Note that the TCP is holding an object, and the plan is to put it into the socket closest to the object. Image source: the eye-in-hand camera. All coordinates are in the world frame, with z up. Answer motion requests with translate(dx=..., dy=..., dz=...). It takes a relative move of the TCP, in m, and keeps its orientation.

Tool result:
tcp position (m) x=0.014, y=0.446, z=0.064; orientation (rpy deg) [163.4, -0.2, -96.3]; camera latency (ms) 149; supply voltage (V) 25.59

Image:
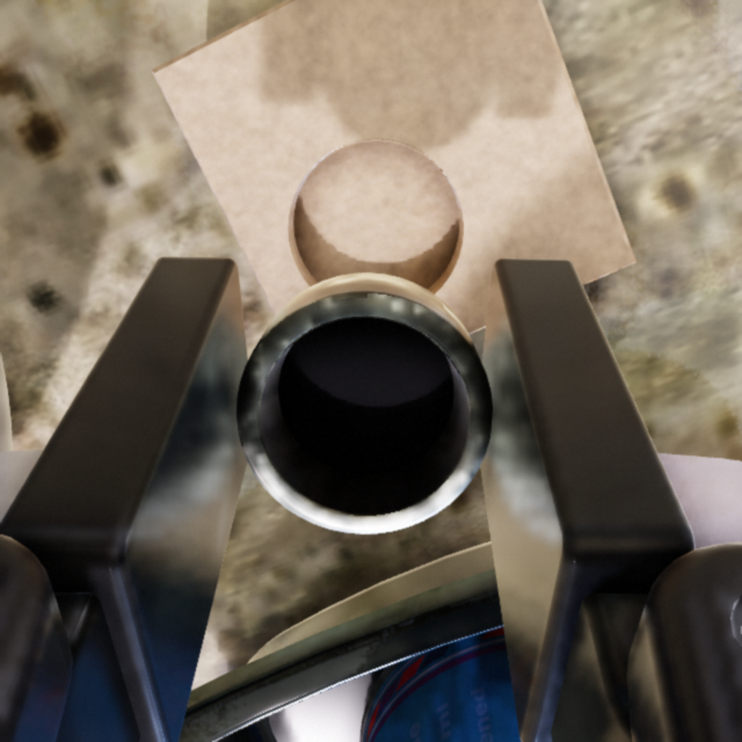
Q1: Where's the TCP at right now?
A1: x=0.014, y=0.446, z=0.064
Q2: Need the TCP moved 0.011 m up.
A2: translate(dx=0.000, dy=0.000, dz=0.011)
